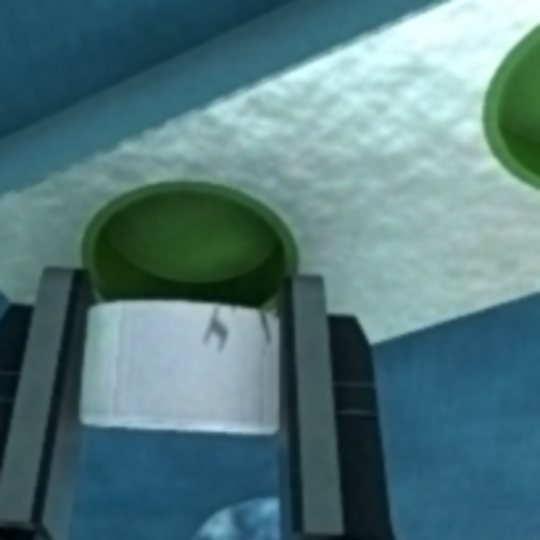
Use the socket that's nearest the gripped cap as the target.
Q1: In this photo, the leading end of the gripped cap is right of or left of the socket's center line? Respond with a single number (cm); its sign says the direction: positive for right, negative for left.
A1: -0.01

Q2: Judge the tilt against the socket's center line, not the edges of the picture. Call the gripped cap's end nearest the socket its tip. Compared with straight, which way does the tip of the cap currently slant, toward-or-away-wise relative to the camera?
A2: Toward the camera

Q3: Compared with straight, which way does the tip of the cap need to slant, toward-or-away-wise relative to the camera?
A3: Away from the camera
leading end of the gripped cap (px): (184, 315)
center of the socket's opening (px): (189, 262)
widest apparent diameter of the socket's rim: 193 px
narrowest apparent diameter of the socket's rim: 134 px
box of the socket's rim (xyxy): [93, 190, 285, 325]
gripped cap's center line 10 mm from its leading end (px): (180, 379)
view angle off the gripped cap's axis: 83°
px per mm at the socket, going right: 5.6
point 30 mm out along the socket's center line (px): (176, 417)
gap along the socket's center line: 1.11 cm
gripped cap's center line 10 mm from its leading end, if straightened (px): (179, 367)
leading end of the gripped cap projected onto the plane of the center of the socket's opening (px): (188, 264)
